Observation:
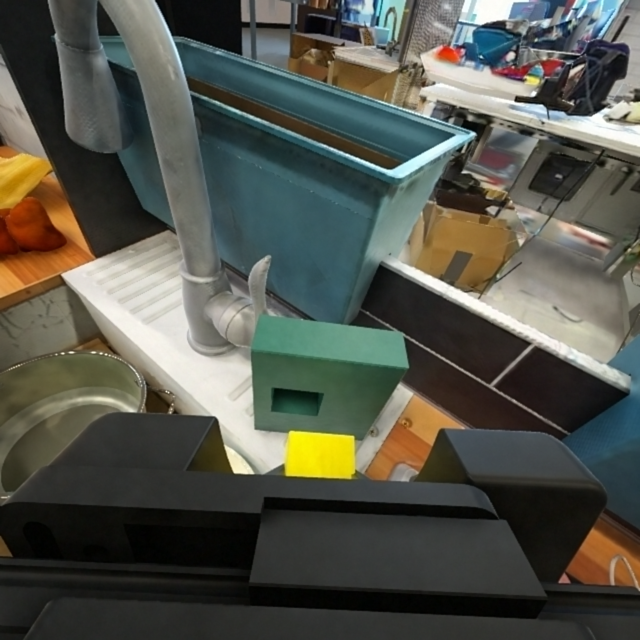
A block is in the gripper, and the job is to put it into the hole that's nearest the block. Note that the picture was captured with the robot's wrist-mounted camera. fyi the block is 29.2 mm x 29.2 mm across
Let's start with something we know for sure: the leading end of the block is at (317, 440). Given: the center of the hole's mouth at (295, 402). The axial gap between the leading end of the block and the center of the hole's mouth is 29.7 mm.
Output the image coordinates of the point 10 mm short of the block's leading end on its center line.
(316, 463)
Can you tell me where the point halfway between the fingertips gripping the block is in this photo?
(314, 472)
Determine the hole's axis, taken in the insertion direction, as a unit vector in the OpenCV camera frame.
[0.05, -0.73, 0.68]
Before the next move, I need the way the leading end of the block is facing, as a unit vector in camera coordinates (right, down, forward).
[0.04, -0.82, 0.57]
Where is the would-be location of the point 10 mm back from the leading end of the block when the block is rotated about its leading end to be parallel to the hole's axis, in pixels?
(316, 462)
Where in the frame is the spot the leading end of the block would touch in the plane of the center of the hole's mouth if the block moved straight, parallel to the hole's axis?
(320, 386)
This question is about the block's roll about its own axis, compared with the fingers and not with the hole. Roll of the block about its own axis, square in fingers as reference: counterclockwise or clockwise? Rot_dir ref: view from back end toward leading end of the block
clockwise
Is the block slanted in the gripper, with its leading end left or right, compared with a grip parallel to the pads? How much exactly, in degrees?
0 degrees
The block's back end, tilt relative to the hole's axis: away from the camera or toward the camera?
away
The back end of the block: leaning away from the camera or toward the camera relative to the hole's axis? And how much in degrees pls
8 degrees away
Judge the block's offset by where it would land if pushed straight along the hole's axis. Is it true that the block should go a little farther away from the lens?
Yes
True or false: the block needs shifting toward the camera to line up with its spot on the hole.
False
